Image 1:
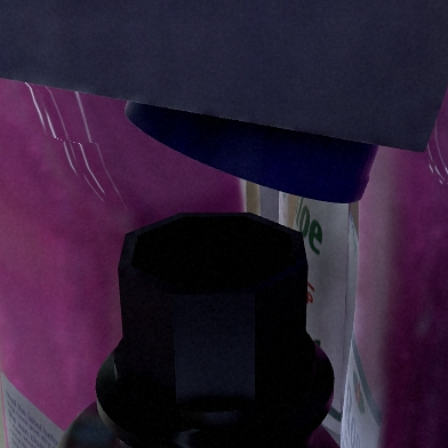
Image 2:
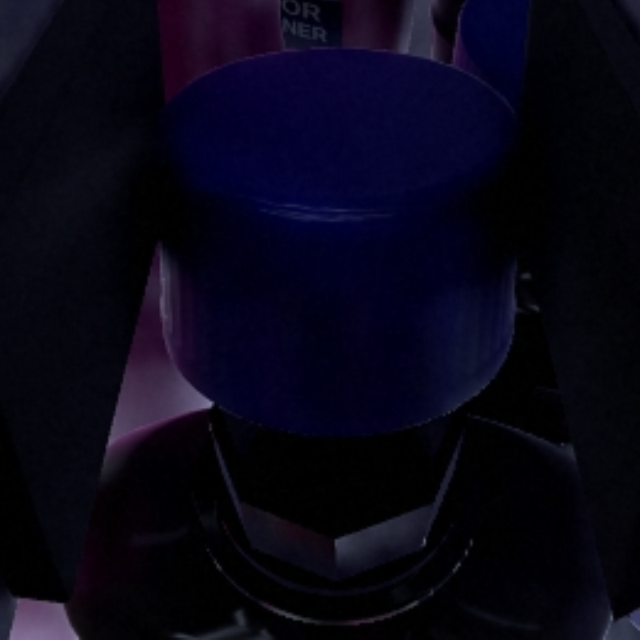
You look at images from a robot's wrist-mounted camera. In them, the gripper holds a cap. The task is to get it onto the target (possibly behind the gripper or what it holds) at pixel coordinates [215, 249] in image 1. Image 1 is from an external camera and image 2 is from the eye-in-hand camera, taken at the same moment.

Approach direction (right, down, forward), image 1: [-0.05, 0.89, 0.46]
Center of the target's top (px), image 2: (337, 417)
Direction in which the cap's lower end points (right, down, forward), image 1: [-0.36, 0.90, 0.26]
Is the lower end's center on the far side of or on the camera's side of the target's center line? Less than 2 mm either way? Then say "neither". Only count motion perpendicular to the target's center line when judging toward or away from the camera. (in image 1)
neither
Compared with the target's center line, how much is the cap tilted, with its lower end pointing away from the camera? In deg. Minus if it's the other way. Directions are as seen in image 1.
-9
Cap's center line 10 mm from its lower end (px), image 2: (338, 216)
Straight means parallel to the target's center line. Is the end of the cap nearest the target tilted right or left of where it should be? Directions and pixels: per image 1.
left
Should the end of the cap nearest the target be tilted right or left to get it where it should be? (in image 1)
right
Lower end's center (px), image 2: (338, 317)
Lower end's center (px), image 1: (246, 153)
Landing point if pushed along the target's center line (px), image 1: (246, 243)
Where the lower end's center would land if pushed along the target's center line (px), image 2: (338, 379)
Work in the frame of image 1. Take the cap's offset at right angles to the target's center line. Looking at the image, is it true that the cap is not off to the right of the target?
No
